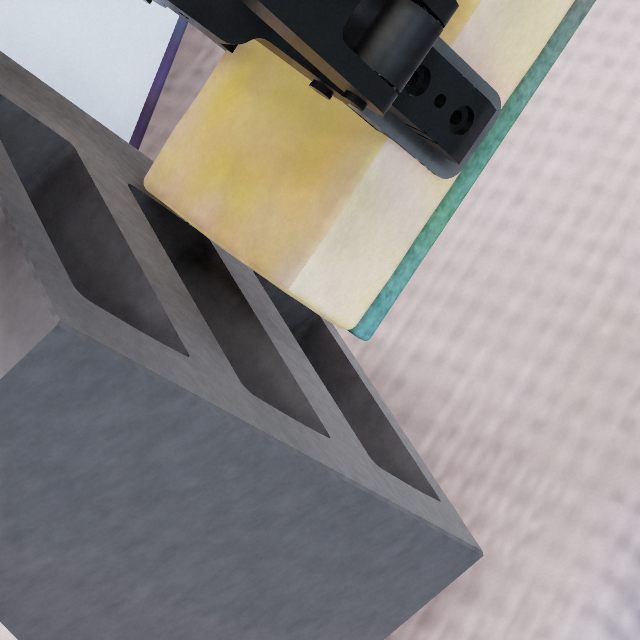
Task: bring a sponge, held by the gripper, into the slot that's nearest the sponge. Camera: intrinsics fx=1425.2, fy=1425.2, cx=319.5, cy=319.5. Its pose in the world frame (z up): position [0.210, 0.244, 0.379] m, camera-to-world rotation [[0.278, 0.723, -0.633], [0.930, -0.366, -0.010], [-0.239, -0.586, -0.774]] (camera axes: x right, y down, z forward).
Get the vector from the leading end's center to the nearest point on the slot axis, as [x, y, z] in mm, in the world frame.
[4.5, 1.3, -1.3]

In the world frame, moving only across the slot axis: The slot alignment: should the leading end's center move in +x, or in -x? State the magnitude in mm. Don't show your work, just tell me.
4.5 mm +x

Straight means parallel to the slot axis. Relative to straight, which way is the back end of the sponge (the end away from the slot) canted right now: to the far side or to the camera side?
Far side

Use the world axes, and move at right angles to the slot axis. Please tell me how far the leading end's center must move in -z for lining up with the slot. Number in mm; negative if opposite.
1.3

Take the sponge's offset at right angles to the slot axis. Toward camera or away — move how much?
2.1 mm toward the camera.

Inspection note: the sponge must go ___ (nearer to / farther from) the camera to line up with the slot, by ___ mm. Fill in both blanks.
Nearer to, 2.1 mm

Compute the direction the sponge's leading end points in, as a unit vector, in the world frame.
[0.41, -0.82, -0.39]

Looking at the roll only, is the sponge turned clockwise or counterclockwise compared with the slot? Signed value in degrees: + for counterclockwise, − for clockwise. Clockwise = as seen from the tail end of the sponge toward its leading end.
-6

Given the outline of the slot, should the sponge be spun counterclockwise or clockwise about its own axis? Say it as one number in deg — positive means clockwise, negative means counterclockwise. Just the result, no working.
-6

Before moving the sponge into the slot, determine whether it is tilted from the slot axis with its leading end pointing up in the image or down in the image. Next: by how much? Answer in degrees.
13° down

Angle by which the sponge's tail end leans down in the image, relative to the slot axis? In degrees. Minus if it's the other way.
-13

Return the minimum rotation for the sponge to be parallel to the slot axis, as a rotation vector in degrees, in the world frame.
[-4, 5, -15]

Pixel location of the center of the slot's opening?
[225, 305]

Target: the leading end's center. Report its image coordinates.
[245, 261]

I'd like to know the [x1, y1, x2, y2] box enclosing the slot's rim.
[123, 178, 333, 441]

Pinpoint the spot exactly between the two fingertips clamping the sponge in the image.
[374, 90]

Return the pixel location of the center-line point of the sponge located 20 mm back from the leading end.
[292, 190]

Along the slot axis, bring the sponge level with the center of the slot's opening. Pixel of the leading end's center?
[213, 290]

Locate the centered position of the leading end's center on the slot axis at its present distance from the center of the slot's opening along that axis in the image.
[256, 276]
